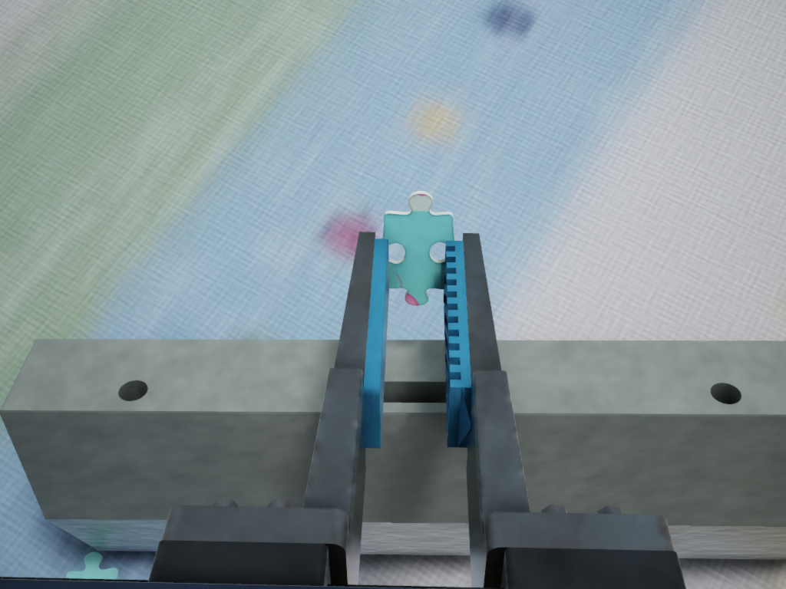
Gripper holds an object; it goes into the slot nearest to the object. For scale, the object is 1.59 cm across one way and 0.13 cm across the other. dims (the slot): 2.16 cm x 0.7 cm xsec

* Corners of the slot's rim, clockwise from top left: (380, 381), (471, 381), (472, 402), (379, 402)
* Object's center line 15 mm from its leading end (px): (417, 249)
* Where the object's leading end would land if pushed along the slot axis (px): (417, 361)
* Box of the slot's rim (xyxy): [379, 381, 472, 402]
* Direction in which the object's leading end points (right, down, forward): [0.00, 0.83, 0.56]

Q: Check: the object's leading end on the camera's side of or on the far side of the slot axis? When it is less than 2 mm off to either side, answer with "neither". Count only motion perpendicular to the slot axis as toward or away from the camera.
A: Far side

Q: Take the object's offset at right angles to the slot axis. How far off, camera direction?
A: 10.6 mm too far from the camera.
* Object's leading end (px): (416, 304)

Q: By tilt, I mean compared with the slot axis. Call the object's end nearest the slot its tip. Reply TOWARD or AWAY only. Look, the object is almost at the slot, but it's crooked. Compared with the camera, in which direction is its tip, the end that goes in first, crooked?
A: TOWARD

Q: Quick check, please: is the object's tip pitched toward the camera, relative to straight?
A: Yes
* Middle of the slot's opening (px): (425, 392)

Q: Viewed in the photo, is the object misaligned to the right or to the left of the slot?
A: Left
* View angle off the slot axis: 44.7°

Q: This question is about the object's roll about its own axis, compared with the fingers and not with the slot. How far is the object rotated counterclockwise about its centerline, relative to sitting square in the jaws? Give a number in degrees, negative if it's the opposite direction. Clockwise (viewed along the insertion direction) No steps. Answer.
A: -0.4

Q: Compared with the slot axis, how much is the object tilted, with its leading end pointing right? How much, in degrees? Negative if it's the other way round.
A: -1.5
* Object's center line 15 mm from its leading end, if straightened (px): (416, 252)
